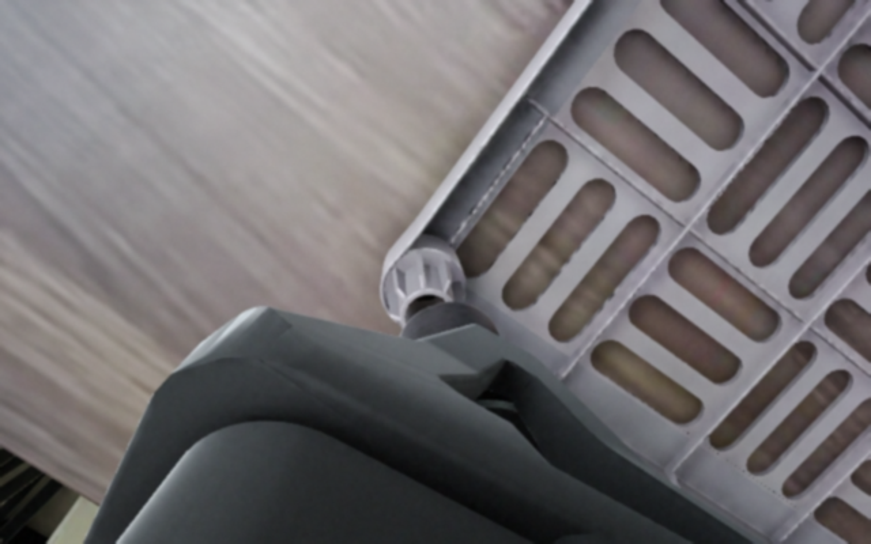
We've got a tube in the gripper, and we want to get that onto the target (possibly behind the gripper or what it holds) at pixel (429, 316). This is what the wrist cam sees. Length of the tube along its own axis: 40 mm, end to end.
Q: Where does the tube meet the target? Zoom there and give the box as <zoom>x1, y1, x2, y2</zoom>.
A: <zoom>370, 220, 530, 380</zoom>
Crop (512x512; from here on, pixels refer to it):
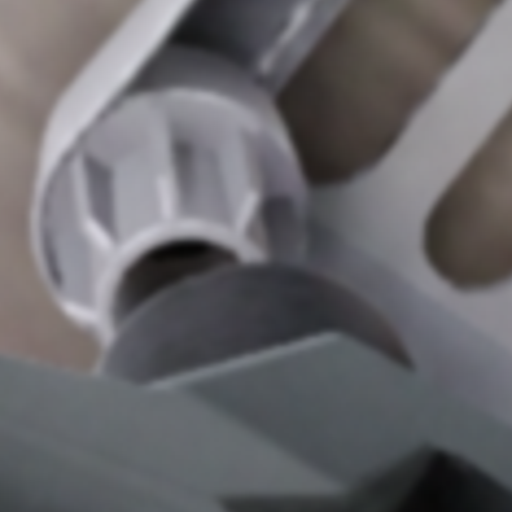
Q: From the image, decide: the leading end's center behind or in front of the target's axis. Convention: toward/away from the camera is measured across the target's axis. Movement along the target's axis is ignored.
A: Behind
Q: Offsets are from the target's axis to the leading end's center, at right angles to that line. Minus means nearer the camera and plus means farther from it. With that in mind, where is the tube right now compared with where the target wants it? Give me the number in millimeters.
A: +1.3 mm
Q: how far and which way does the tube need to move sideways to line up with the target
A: 2.8 mm left
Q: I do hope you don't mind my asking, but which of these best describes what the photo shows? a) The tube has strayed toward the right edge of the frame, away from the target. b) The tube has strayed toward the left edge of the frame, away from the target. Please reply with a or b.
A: a
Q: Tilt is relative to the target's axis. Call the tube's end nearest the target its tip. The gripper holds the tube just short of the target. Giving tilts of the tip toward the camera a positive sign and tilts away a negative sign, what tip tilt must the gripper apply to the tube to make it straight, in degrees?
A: -7°
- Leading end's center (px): [248, 397]
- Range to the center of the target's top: 14.8 cm
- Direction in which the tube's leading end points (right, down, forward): [-0.11, -0.41, 0.91]
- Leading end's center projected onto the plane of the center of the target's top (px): [228, 316]
